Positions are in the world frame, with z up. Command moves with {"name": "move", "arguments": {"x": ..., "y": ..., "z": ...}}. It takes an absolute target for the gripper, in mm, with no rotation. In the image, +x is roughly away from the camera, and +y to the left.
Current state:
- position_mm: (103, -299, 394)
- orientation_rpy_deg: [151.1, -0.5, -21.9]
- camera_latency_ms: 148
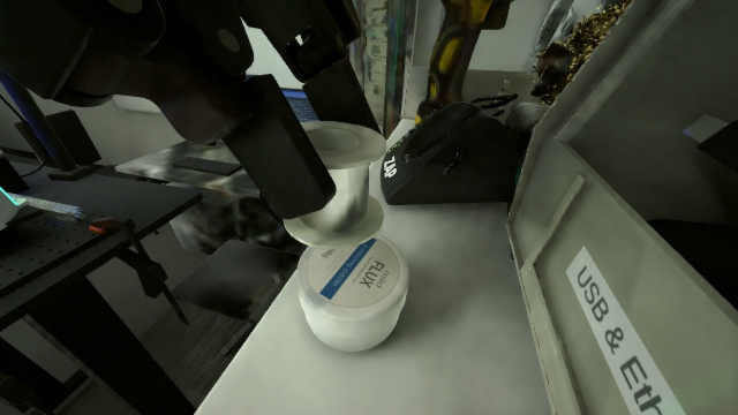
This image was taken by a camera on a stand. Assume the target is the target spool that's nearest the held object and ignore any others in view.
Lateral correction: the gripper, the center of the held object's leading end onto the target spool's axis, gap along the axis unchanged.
{"name": "move", "arguments": {"x": 103, "y": -307, "z": 394}}
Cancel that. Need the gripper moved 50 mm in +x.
{"name": "move", "arguments": {"x": 153, "y": -299, "z": 394}}
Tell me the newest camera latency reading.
148 ms
